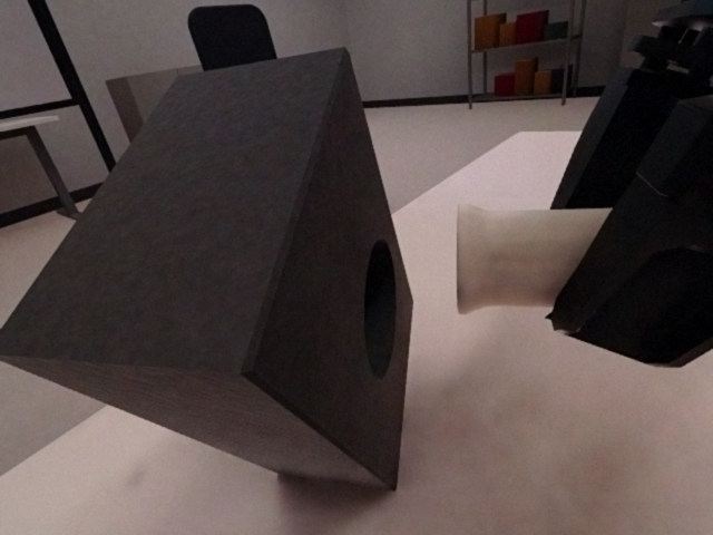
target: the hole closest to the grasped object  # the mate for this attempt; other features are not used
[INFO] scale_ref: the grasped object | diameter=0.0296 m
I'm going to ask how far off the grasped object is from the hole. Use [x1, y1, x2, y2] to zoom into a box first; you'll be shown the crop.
[340, 110, 670, 440]
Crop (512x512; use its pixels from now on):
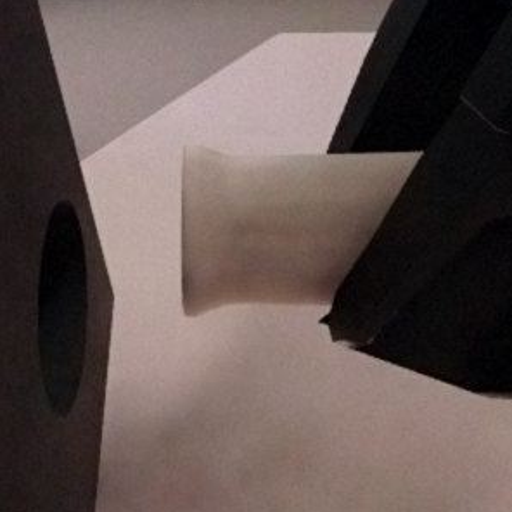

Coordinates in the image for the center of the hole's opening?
(66, 307)

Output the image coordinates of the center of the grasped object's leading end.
(183, 230)

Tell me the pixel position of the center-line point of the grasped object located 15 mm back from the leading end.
(277, 230)

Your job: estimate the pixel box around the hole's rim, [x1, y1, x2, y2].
[37, 199, 87, 418]

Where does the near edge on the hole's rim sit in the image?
(37, 315)

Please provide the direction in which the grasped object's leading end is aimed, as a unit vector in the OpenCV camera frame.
[-0.96, -0.01, 0.27]

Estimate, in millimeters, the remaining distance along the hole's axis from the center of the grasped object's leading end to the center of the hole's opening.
16.8 mm

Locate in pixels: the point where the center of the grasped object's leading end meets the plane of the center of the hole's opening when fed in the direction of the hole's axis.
(87, 231)

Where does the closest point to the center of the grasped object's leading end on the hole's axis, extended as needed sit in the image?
(179, 309)

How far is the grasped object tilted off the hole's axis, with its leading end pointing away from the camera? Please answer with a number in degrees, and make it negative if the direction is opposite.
-1

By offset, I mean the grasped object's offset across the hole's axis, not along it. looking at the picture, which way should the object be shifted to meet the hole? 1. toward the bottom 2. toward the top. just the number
1

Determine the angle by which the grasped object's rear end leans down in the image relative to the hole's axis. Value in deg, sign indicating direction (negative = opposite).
+1

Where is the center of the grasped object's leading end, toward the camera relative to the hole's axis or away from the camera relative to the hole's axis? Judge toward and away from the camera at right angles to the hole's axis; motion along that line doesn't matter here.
away

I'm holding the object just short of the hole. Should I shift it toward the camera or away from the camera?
I should shift it toward the camera.

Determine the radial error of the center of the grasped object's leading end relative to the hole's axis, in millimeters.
20.6
